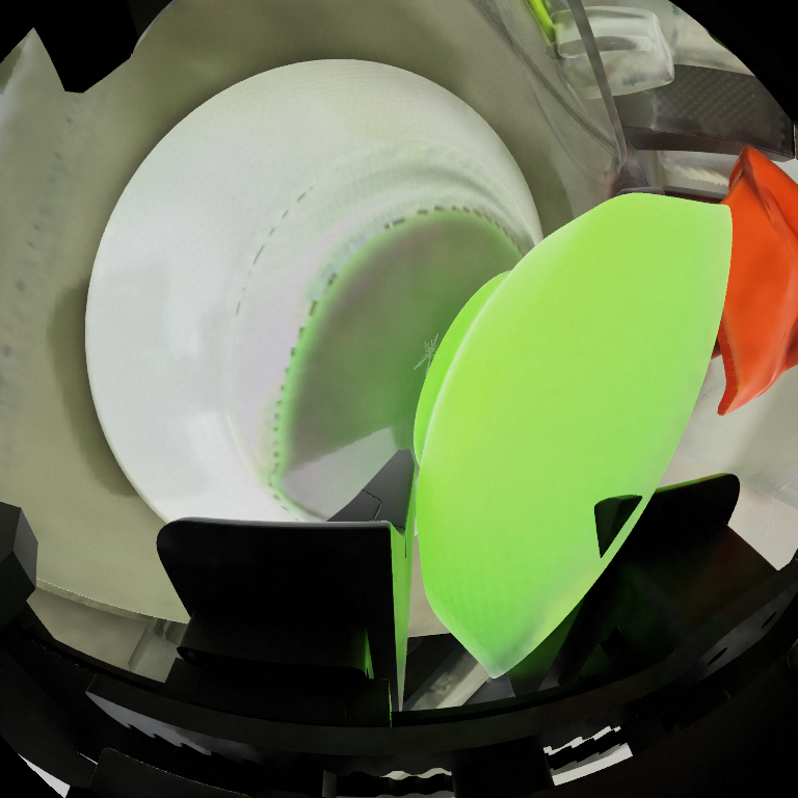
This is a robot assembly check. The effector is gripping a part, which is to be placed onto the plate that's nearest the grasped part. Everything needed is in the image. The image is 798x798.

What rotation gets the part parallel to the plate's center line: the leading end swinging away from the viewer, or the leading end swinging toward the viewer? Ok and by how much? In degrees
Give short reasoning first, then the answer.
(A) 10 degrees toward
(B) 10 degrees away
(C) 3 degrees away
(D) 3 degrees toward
If it were straight, the part would be seen about 56° from end-on
It's seen about 66° from end-on
Its back end leans 66 - 56 = 10° away from the viewer, so its leading end points toward the viewer
Final answer: B
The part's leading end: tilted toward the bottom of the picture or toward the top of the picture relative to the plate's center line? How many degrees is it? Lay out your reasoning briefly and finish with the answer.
Leading end at [490, 380]
50 mm back along its center line: [609, 441]
If it were straight, that would be at [611, 429]
The difference has a component of 12.6 px toward the bottom of the picture
At about 3.13 px/mm, that's 12.6 / 3.13 = 4.0 mm
Its back end leans asin(4.0 / 50) = 5° that way, so its leading end points toward the top of the picture
Final answer: up, 5 degrees
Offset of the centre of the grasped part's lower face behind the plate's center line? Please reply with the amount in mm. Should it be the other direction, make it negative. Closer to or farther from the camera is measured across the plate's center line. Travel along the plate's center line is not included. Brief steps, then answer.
Leading end at [490, 380], plate at [436, 354]
Gap along the axis ≈ 12.3 mm
Pushed straight on, it lands at [466, 371]
Its miss has a component of 34.2 px away from the viewer
Scale that way ≈ 1.71 px/mm
Offset = 34.2 / 1.71 = 20.0 mm
Final answer: +20.0
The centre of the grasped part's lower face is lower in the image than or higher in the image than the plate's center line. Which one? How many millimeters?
lower, 2.1 mm
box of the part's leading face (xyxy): [411, 268, 542, 478]
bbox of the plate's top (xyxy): [217, 138, 543, 531]
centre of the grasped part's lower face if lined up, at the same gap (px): [461, 363]
